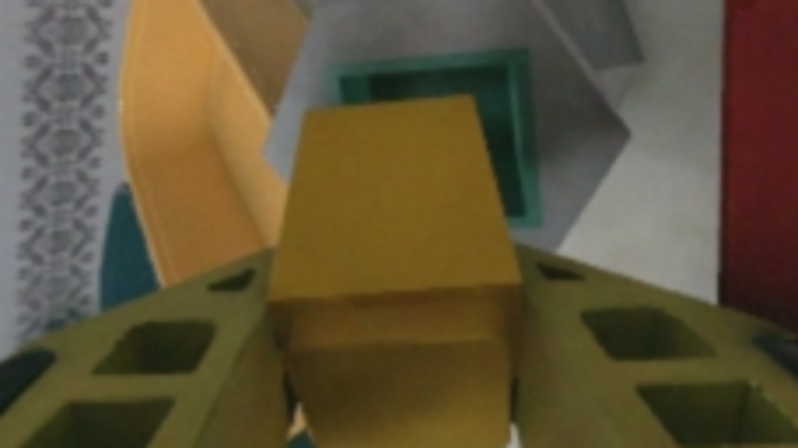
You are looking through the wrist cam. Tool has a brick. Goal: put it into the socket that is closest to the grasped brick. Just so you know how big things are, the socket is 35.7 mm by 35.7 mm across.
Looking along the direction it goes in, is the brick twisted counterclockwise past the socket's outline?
No.

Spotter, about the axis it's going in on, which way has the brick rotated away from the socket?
Clockwise

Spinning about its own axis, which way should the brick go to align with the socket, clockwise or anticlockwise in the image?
It should go anticlockwise.

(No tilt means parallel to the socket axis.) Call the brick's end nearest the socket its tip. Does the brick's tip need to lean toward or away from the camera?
It needs to lean away from the camera.

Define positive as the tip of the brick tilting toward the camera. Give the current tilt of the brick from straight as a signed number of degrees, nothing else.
8

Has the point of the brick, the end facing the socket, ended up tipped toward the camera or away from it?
Toward the camera

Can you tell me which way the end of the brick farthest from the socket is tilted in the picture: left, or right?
Right

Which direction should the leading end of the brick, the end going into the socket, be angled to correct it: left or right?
right

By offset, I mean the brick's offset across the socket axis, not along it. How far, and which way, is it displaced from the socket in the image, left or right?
7 mm left

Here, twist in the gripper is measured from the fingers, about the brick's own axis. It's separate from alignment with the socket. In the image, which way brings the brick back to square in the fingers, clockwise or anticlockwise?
clockwise
